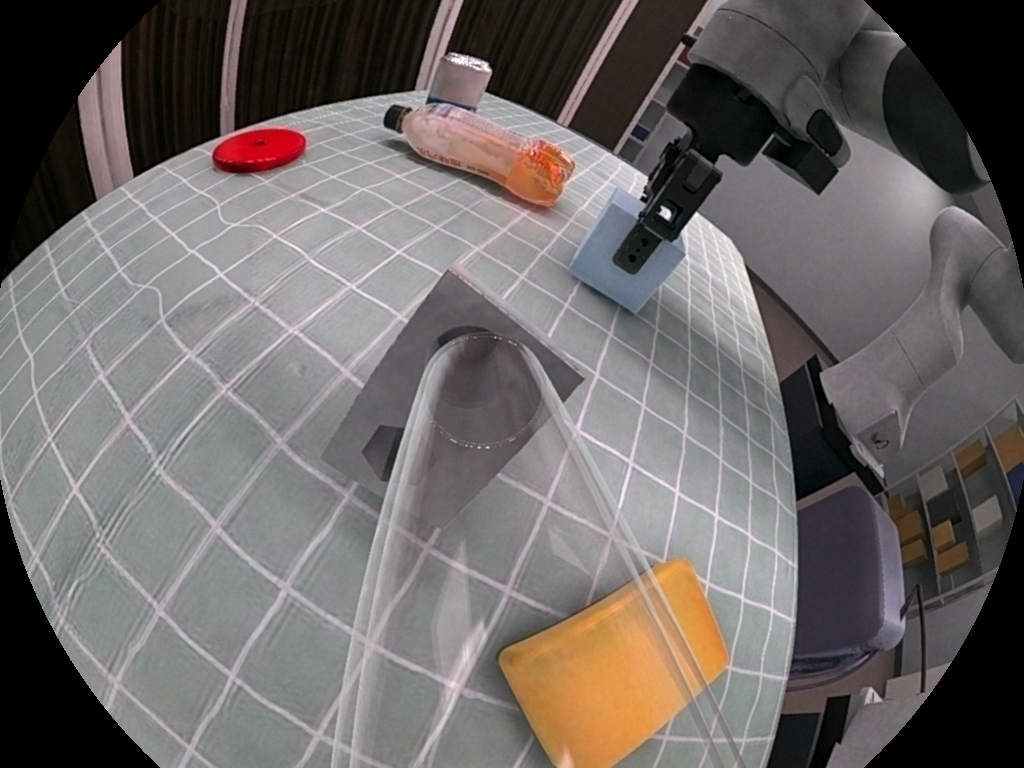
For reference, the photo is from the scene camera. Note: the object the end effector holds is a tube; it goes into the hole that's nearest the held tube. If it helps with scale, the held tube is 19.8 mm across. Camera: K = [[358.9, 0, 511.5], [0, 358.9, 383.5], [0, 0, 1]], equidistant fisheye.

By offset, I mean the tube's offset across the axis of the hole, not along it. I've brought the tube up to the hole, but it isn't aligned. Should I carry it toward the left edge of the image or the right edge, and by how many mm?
The left edge, 2.7 mm
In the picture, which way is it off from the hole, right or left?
right
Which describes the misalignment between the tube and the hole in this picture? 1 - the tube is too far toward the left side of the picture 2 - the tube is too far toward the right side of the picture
2
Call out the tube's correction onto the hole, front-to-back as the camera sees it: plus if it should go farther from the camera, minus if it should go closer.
+5.5 mm
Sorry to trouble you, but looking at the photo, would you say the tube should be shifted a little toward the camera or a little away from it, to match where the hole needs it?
away
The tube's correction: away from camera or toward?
Away from the camera.
